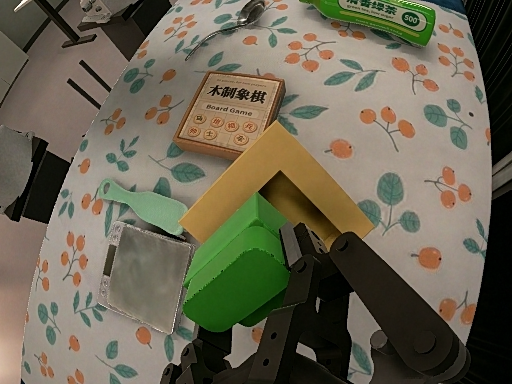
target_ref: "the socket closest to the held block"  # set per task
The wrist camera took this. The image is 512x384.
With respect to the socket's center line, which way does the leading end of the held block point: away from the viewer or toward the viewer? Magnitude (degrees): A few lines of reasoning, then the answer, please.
Leading end at (258, 251)
50 mm back along its center line: (259, 301)
If it were straight, that would be at (257, 292)
The difference has a component of 9.0 px away from the viewer
At about 1.55 px/mm, that's 9.0 / 1.55 = 5.8 mm
Its tail end leans asin(5.8 / 50) = 7° that way, so its leading end points toward the viewer
=> 7° toward

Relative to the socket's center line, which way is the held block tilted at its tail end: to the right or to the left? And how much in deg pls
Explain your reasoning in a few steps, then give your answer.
Leading end at (258, 251)
50 mm back along its center line: (259, 301)
If it were straight, that would be at (257, 292)
The difference has a component of 0.4 px to the right
At about 1.93 px/mm, that's 0.4 / 1.93 = 0.2 mm
Its tail end leans asin(0.2 / 50) = 0° that way
=> 0°

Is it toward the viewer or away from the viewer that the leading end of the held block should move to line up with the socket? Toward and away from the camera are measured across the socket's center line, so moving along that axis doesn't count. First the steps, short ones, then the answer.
Leading end at (258, 251), socket at (279, 235)
Gap along the axis ≈ 9.5 mm
Pushed straight in, it lands at (258, 246)
Its miss has a component of 8.9 px away from the viewer
Scale that way ≈ 1.28 px/mm
Offset = 8.9 / 1.28 = 7.0 mm
=> toward

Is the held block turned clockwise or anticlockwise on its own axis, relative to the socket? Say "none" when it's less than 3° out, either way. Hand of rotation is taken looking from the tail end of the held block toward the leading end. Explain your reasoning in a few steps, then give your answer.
Across its leading end, its midline runs from (223, 223) to (289, 276)
Matched to the socket, that would run from (223, 223) to (288, 276)
So it's rolled about 1° anticlockwise
=> none
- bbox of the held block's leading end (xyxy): [194, 190, 321, 299]
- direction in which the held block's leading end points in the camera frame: [0.00, -0.32, 0.95]
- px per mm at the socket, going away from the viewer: 1.3
